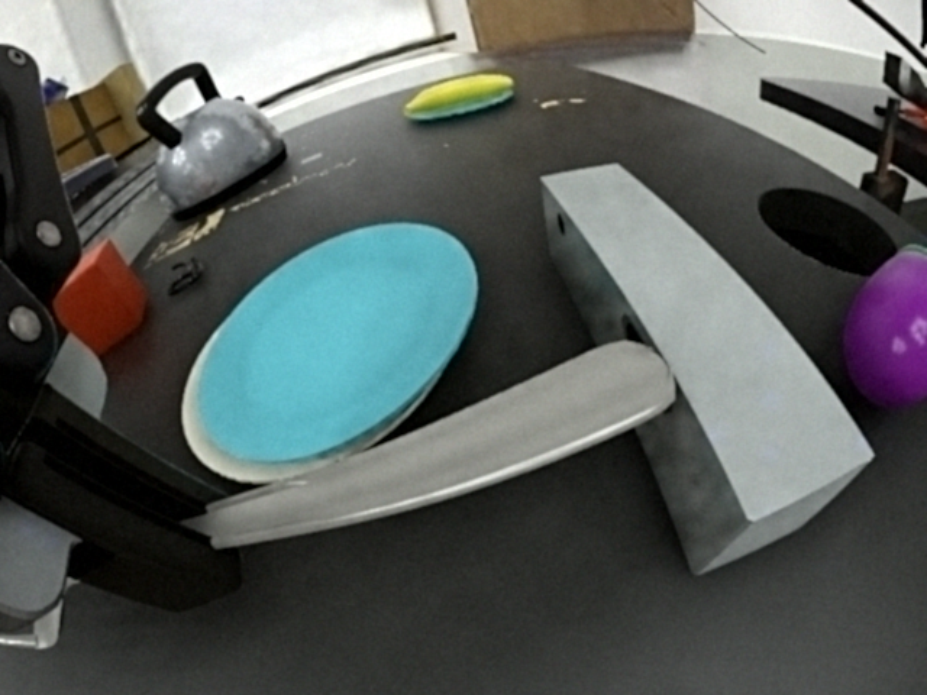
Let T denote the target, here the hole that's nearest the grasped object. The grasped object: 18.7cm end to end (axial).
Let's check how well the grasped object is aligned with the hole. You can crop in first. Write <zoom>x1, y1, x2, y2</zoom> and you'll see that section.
<zoom>310, 100, 870, 660</zoom>
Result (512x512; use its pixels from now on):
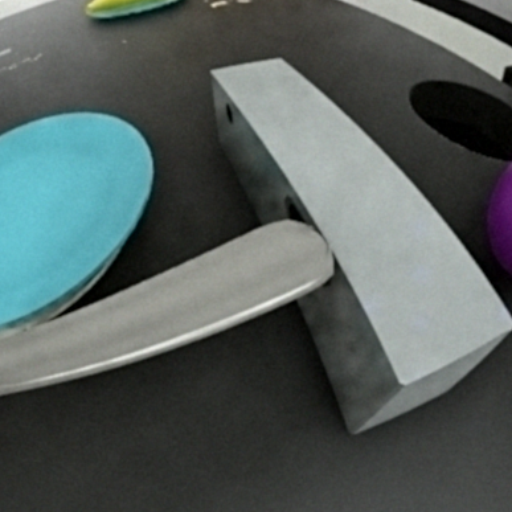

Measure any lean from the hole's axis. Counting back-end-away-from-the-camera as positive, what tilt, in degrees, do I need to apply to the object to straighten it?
10 degrees

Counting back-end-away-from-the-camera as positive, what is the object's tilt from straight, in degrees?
-10 degrees

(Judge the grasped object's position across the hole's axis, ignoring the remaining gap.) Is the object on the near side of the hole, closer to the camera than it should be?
Yes

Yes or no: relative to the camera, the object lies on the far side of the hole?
No

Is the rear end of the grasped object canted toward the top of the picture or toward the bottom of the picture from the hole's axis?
down

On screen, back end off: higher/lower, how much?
Lower, 9°

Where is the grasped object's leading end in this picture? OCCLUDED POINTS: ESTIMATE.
[320, 239]

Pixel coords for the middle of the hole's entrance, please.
[306, 238]

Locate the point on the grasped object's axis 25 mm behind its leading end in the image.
[196, 298]

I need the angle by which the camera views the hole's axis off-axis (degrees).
70

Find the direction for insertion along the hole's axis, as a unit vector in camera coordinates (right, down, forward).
[0.97, -0.24, -0.06]

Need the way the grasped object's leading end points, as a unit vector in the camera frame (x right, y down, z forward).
[0.92, -0.36, 0.13]

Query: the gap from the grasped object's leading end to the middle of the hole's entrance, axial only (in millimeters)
2

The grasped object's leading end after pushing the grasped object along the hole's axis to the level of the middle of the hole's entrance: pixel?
[330, 236]

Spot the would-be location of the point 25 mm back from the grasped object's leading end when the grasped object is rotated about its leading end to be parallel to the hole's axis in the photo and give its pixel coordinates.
[185, 274]
